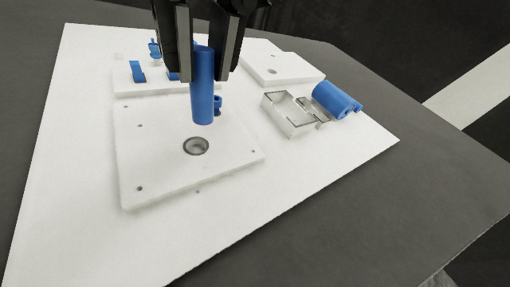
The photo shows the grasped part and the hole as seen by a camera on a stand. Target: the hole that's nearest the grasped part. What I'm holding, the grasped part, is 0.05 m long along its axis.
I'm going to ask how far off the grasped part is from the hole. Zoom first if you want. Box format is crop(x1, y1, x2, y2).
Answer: crop(130, 30, 270, 170)
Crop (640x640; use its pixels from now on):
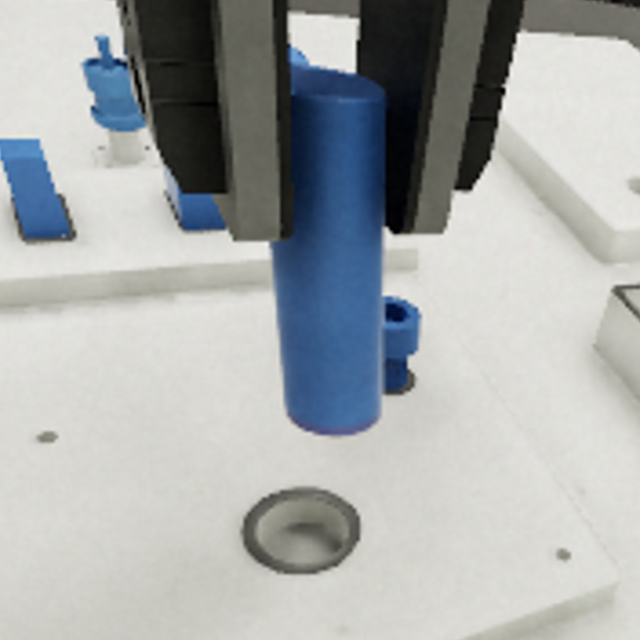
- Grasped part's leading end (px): (334, 411)
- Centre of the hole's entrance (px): (303, 528)
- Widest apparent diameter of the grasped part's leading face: 97 px
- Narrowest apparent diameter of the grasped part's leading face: 52 px
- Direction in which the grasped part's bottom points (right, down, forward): [-0.19, 0.74, 0.64]
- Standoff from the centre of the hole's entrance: 25.5 mm
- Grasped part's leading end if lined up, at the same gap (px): (296, 431)
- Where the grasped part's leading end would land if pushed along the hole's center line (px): (336, 508)
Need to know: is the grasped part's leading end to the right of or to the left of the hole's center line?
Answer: Right
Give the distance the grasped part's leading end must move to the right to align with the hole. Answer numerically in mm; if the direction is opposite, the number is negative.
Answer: -6.3
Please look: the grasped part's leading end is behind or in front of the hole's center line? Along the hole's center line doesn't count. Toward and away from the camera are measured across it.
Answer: Behind
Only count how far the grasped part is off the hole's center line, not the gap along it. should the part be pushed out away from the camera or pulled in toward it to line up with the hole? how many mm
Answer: pulled in toward the camera, 4.8 mm
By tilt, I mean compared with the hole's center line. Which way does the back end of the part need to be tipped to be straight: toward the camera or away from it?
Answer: The back end needs to be tipped toward the camera.
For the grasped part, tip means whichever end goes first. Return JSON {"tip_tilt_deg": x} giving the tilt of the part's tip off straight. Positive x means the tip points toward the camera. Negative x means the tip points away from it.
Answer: {"tip_tilt_deg": 8}
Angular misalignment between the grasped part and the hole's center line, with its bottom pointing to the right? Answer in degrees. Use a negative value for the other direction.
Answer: 0
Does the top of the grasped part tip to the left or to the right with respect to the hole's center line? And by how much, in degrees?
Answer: 0°
